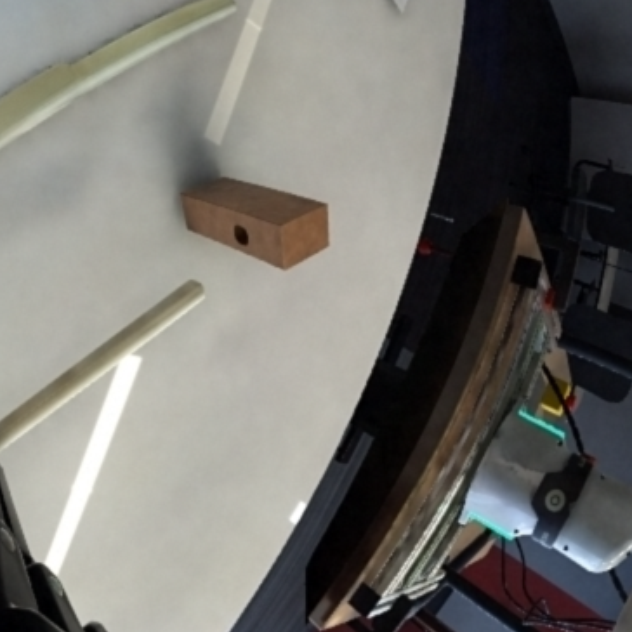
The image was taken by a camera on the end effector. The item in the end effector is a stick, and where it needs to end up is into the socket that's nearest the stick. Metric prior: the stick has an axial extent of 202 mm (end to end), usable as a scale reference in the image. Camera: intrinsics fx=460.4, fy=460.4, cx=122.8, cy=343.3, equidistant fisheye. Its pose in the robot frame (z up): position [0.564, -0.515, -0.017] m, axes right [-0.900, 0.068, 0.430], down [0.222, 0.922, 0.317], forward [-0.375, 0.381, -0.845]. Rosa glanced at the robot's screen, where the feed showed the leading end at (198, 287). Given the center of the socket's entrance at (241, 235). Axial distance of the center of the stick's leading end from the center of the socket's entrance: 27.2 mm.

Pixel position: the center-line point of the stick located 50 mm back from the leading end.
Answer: (67, 387)

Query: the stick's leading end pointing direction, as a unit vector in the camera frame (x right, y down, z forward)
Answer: [0.75, -0.57, 0.32]

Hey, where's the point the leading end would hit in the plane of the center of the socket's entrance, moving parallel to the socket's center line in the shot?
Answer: (262, 254)

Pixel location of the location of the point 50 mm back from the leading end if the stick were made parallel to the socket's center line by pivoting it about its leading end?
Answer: (50, 364)

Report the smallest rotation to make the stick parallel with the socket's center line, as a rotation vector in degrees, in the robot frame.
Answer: [-2, 7, -6]

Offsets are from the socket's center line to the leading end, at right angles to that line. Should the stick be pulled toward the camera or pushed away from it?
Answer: pushed

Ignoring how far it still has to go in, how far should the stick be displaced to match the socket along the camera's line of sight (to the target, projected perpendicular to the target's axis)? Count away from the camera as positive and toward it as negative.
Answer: +7 mm

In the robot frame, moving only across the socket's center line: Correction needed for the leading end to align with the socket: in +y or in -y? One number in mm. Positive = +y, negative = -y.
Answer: -5

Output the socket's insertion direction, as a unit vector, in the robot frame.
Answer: [-0.97, -0.26, 0.00]

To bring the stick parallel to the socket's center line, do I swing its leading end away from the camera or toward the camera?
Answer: Toward

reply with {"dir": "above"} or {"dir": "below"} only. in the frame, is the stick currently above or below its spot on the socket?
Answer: {"dir": "below"}

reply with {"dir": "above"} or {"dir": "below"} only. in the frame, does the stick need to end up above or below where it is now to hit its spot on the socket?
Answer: {"dir": "above"}

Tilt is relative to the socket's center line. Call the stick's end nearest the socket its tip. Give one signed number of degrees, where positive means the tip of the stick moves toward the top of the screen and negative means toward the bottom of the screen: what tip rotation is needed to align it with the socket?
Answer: -8

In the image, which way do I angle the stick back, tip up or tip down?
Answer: Tip down
